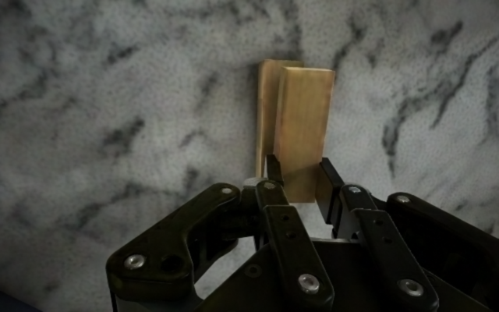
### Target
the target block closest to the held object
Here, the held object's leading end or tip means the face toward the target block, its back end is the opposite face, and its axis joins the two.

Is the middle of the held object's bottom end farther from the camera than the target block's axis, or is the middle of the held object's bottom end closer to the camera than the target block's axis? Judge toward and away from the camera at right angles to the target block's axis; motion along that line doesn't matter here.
Farther
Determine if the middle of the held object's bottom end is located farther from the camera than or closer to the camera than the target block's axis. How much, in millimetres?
6.9 mm farther
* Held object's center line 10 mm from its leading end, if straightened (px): (301, 137)
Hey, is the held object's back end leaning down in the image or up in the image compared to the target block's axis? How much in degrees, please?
10° down
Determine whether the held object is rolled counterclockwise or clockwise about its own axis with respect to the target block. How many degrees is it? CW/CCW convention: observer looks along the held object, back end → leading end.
1° clockwise
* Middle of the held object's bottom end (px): (295, 134)
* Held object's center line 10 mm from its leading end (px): (300, 139)
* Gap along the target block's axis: 8.2 mm
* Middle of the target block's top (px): (282, 125)
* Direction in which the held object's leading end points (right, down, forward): [-0.10, -0.37, 0.92]
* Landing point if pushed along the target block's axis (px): (290, 132)
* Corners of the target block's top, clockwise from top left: (263, 58), (305, 60), (298, 184), (260, 185)
